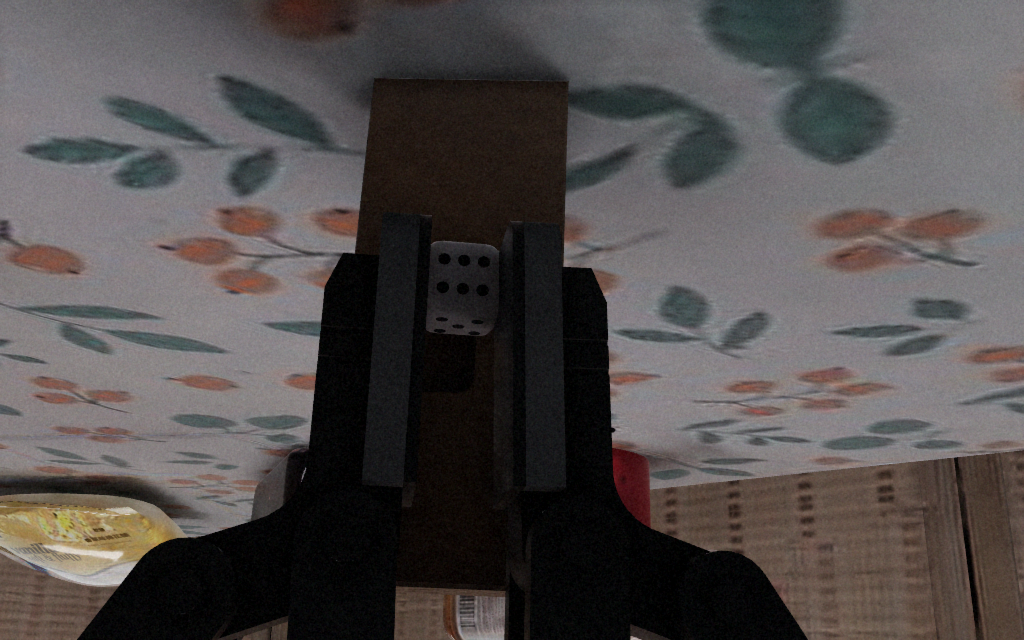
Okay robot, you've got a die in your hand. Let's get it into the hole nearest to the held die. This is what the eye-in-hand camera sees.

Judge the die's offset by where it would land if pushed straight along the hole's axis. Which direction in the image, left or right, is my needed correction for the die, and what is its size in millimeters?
Left, 6 mm
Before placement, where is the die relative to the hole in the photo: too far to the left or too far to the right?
It's too far to the right.
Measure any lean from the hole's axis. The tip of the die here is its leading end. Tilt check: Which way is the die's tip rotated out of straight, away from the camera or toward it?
The tip is rotated 3° away from the camera.
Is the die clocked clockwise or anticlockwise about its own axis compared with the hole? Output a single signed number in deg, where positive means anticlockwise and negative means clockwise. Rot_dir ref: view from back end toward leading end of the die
+1
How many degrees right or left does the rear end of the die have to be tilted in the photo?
9° left.
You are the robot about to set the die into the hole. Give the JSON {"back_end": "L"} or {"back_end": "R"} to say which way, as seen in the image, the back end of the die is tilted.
{"back_end": "R"}
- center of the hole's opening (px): [436, 354]
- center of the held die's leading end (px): [457, 303]
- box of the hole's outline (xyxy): [395, 317, 477, 393]
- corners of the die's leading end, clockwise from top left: [423, 266], [494, 272], [491, 339], [419, 334]
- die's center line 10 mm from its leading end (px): [462, 279]
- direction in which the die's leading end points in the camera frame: [-0.13, 0.33, 0.93]
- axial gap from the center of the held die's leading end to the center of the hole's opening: 25 mm
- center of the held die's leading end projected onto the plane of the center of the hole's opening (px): [469, 351]
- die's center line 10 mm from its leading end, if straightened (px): [451, 279]
